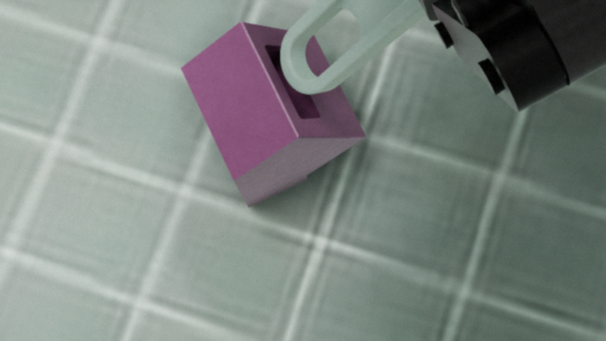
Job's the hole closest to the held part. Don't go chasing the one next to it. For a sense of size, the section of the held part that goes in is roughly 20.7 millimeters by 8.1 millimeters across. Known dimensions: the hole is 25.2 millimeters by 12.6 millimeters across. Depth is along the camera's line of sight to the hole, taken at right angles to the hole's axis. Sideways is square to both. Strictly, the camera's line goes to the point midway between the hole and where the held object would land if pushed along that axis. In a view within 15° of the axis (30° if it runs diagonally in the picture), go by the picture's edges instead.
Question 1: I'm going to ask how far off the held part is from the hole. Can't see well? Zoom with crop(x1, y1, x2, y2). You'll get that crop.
crop(190, 0, 410, 220)
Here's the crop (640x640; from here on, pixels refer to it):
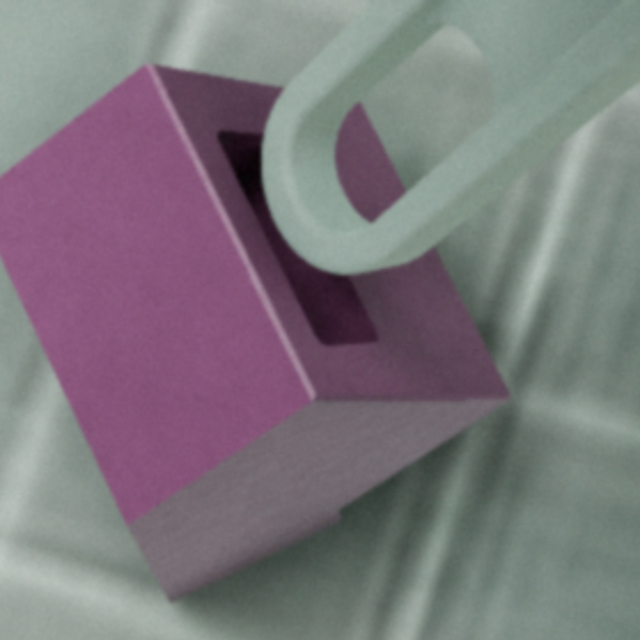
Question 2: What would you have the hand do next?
Swing the held part's tail end 5 degrees toward the bottom of the picture and 11 degrees to the far side, pivoting on its leading end. Move the held part 3.4 mm to the far side. Then slide it straight in.
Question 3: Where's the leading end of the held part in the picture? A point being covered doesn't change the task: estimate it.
(295,220)
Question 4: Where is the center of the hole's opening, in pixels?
(298,237)
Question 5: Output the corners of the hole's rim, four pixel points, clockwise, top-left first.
(211,126), (278,136), (384,346), (319,344)
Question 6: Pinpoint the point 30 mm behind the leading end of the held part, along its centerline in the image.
(496,42)
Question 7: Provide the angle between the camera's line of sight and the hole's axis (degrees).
65 degrees
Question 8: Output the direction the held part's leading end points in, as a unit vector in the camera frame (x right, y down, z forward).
[-0.62, 0.48, 0.63]
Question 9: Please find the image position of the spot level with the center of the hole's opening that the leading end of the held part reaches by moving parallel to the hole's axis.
(277,233)
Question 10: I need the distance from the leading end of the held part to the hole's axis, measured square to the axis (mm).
3.8 mm
